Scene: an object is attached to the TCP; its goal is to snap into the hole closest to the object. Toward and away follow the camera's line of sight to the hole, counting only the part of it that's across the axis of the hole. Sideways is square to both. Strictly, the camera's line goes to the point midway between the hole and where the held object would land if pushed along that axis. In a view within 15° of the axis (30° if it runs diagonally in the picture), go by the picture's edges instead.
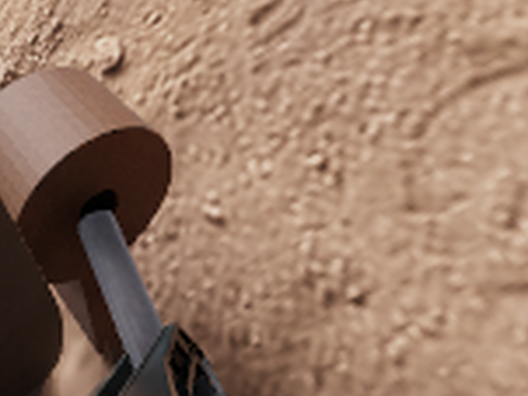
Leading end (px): x=95, y=222
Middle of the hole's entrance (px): x=98, y=209
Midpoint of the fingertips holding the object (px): x=158, y=362
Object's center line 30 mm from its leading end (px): x=133, y=311
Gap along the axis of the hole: 6.3 mm
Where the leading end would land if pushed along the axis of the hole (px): x=84, y=209
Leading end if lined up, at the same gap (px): x=109, y=222
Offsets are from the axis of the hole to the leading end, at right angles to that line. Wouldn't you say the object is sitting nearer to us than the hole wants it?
Yes
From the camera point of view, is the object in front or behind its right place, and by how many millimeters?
In front, 5.5 mm
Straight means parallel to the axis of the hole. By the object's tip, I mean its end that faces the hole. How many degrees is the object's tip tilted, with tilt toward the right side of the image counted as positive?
15°
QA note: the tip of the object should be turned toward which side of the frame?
Left
